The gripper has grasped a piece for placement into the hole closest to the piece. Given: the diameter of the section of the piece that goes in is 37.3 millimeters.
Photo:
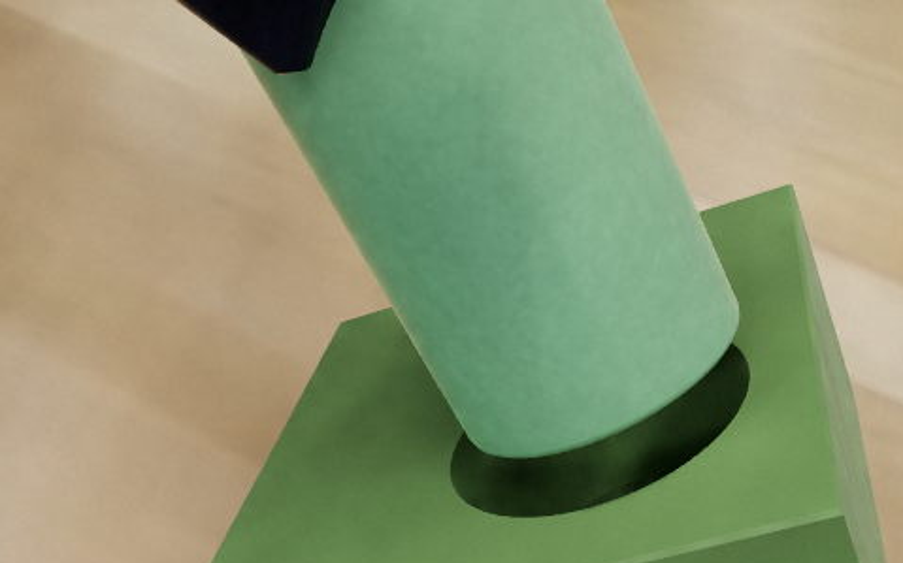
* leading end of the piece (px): [603, 371]
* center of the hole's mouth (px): [596, 415]
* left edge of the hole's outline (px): [449, 477]
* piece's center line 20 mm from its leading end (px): [531, 231]
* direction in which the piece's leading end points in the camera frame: [0.42, 0.79, 0.46]
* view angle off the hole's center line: 62°
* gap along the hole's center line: 0.50 cm
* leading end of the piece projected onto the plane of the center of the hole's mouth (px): [616, 403]
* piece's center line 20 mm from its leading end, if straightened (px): [544, 228]
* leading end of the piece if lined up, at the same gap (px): [582, 382]
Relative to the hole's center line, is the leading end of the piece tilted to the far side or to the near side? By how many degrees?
3° to the near side
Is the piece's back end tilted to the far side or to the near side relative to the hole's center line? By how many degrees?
3° to the far side
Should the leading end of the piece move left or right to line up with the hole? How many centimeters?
0.30 cm left
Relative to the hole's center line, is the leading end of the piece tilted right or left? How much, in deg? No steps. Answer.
4° right
